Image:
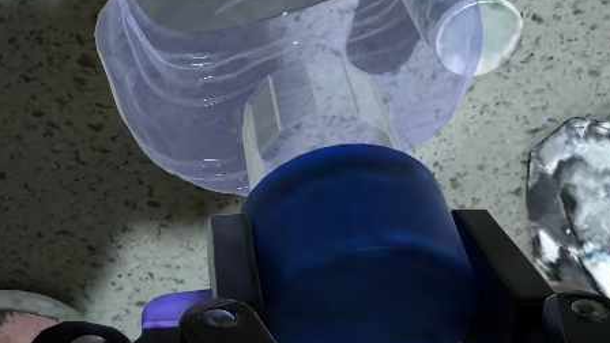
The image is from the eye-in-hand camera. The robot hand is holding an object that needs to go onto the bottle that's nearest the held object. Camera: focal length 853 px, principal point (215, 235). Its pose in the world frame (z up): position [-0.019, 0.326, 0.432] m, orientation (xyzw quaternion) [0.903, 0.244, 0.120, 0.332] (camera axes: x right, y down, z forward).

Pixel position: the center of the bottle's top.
(326, 175)

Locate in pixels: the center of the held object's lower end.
(338, 219)

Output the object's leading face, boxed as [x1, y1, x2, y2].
[235, 140, 441, 285]

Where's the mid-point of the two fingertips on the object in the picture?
(343, 252)

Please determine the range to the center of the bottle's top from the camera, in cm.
20.0 cm

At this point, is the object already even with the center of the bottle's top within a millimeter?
no

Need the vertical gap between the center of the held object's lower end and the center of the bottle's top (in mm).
26.7

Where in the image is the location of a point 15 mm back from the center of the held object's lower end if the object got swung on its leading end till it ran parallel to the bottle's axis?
(351, 270)

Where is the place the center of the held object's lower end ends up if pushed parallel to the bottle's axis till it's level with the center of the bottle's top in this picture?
(318, 142)

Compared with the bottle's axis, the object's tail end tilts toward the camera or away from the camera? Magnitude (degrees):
6° away

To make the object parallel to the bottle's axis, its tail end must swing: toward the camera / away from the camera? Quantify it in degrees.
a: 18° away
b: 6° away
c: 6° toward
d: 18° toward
c

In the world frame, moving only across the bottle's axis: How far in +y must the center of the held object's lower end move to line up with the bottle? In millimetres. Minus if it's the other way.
-6.5

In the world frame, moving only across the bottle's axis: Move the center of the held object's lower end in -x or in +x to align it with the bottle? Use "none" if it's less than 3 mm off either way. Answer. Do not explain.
+x

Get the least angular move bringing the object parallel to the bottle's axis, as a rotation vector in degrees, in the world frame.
[-4, -4, 0]

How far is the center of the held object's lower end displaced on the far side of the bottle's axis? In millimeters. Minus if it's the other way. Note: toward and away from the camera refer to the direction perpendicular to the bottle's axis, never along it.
-9.6

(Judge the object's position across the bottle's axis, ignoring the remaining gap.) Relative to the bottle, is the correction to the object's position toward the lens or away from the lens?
Away from the lens
